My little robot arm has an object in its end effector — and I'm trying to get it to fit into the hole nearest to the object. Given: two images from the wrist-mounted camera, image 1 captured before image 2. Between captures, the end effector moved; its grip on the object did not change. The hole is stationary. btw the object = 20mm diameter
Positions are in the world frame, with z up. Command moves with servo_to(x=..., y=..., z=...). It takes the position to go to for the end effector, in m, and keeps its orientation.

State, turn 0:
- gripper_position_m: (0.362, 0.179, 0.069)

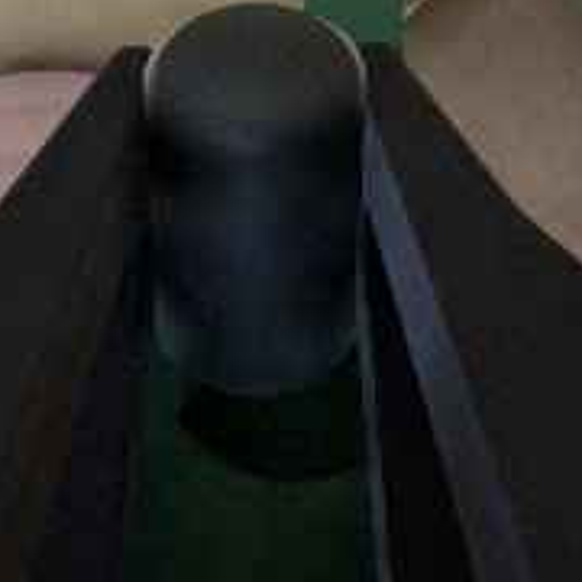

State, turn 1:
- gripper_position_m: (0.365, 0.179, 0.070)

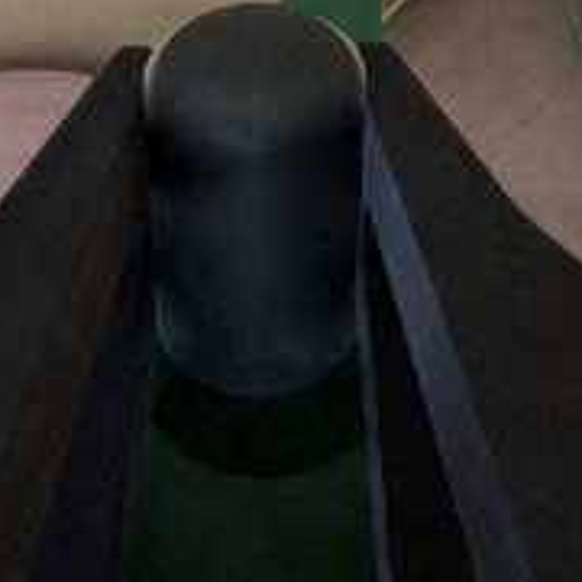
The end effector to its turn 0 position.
servo_to(x=0.362, y=0.179, z=0.069)
